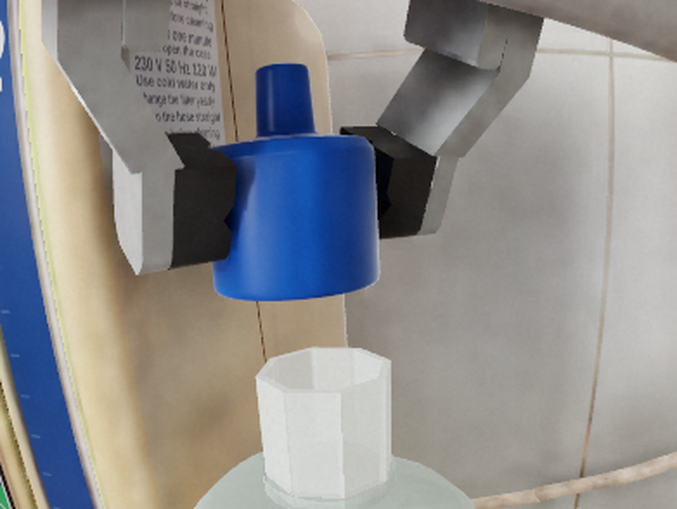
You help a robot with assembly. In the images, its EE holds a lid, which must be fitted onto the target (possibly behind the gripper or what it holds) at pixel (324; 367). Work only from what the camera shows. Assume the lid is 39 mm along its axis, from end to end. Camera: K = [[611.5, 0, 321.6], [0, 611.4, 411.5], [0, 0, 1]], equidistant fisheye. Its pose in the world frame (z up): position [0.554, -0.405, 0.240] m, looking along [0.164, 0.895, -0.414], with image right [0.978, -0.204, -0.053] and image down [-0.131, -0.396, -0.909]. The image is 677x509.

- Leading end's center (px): (297, 283)
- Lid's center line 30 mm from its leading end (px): (284, 112)
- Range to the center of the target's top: 10.5 cm
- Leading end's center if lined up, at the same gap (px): (320, 290)
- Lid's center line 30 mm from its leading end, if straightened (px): (286, 111)
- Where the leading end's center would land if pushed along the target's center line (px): (302, 356)

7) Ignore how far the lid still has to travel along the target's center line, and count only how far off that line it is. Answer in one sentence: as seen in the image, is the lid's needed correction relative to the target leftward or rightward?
Its needed correction is rightward.

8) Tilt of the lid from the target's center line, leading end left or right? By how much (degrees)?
Right, 1 degree

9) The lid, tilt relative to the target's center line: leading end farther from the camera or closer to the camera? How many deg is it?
Closer, 1 degree

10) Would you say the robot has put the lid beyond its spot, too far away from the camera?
Yes

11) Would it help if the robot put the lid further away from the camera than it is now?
No

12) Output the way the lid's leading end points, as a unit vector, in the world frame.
[0.01, -0.02, -1.00]

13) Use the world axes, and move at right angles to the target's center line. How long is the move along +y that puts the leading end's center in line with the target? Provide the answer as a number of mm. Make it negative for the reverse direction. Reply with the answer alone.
-7.2

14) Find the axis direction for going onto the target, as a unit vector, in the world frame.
[0.00, 0.00, -1.00]
